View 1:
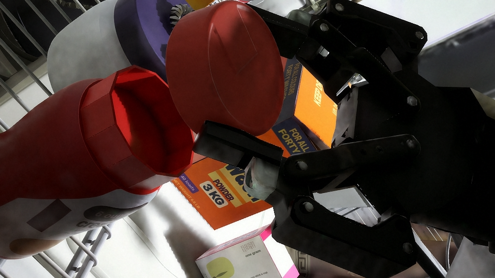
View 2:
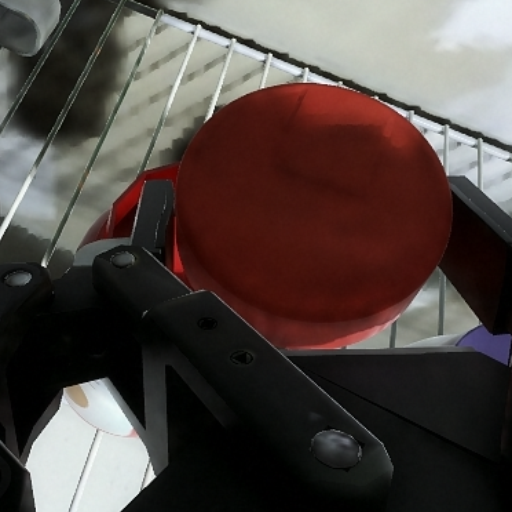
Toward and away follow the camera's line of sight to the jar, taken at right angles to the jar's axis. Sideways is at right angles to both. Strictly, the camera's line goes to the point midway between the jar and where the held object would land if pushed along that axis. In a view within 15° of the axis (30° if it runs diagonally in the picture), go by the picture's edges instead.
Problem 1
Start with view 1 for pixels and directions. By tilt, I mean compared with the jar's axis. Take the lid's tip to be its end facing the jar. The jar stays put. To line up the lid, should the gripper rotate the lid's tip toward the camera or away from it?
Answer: Rotate the tip 12° toward the camera.
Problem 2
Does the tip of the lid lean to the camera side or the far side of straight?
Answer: It leans to the far side, by 12°.
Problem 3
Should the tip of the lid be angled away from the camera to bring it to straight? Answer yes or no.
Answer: no
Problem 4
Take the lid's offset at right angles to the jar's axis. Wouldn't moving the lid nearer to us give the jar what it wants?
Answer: Yes
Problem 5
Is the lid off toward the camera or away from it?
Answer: away
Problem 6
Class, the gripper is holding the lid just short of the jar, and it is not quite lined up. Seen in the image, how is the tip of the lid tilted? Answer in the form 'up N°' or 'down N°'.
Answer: up 11°
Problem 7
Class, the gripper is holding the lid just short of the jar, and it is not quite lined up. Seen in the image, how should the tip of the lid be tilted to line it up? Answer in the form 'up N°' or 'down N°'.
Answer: down 11°
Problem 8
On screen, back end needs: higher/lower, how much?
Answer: Higher, 11°
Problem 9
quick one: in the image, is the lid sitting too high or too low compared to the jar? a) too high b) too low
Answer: a
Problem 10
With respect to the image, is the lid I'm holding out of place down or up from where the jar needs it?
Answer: up
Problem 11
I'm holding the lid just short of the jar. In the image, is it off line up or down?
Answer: up
